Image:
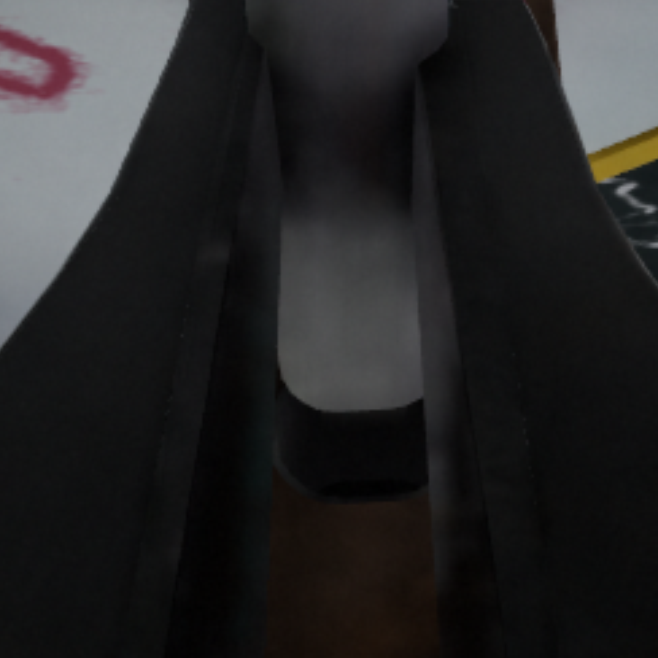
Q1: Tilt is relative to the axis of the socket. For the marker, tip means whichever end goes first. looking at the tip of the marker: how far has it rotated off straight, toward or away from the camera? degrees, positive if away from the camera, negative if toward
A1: -11.5°

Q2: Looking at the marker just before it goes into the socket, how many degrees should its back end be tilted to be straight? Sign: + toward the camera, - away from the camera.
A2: +11.5°

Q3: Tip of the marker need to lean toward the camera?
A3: No

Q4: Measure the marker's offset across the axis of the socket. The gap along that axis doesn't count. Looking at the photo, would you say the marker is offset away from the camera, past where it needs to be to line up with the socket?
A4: Yes
